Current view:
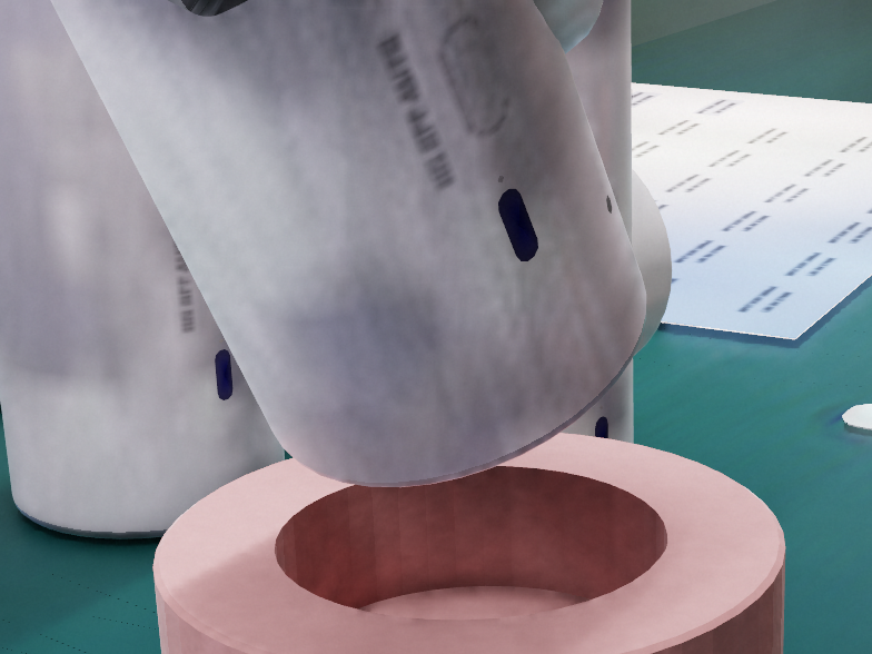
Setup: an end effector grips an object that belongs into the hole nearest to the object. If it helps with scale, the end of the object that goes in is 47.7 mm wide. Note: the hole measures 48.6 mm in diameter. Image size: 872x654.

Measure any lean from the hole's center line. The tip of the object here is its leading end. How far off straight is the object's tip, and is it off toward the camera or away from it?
18.0°, away from the camera
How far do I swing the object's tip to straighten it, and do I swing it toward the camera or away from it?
18.0°, toward the camera
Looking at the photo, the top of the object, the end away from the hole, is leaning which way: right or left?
left
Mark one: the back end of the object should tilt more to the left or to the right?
right
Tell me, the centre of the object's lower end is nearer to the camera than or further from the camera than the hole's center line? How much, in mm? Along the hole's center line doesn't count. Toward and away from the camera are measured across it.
0 mm
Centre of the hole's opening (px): (472, 536)
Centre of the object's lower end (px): (459, 357)
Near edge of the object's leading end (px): (483, 477)
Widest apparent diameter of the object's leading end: 396 px
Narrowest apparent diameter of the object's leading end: 225 px
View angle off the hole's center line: 67.0°
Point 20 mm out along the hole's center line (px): (466, 385)
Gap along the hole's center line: 24 mm
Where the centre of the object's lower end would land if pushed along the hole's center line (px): (466, 537)
